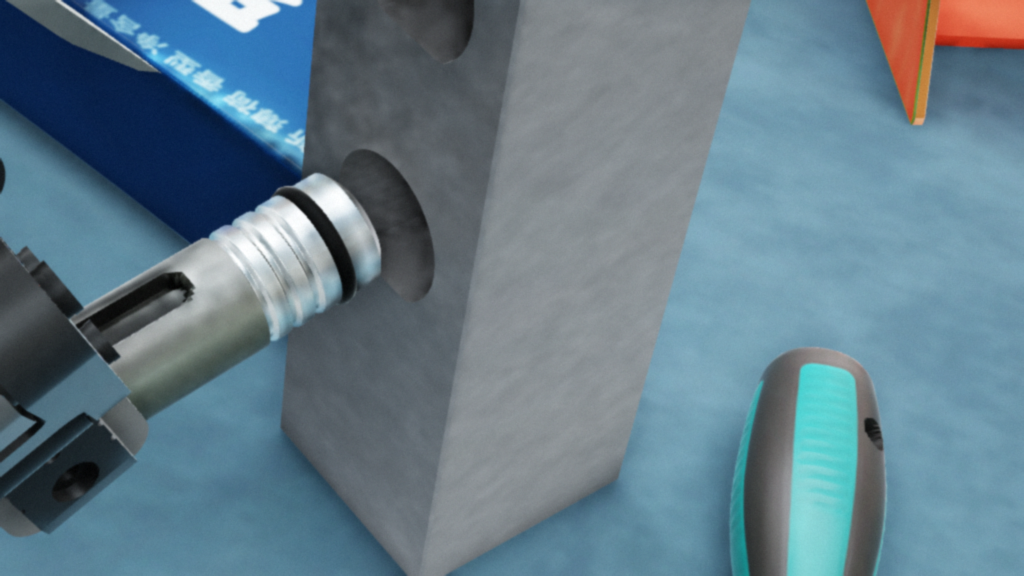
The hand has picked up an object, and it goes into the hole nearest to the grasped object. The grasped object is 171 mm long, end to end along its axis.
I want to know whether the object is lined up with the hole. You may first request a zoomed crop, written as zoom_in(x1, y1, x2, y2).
zoom_in(20, 0, 460, 440)
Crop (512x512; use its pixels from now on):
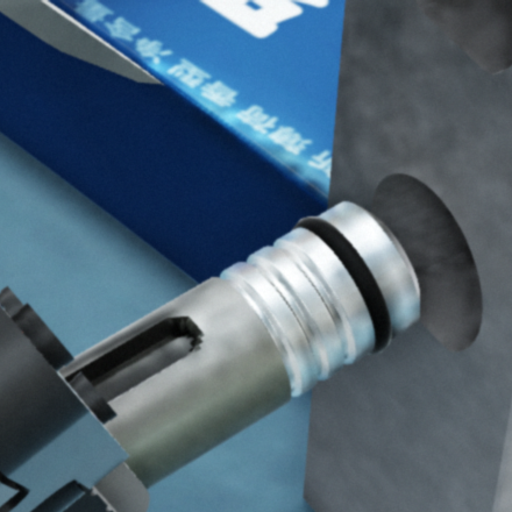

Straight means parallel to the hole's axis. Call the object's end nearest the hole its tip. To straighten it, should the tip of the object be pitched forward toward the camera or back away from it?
The tip should be pitched back away from the camera.

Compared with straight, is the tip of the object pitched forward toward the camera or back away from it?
The tip is pitched forward toward the camera.

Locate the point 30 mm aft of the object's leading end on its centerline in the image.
x=179, y=382

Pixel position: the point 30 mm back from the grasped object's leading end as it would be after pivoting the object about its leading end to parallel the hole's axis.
x=174, y=349

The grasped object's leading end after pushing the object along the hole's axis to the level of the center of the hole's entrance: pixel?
x=428, y=240

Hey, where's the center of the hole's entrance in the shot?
x=425, y=263

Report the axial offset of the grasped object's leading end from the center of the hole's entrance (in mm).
6 mm

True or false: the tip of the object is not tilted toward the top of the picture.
False

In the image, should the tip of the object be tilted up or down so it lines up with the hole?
down

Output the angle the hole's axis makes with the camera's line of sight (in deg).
62°

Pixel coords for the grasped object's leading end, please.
x=387, y=258

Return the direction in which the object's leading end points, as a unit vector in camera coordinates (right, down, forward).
[0.78, -0.50, 0.38]

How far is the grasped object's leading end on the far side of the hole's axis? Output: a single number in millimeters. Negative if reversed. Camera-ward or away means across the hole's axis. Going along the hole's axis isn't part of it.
-3
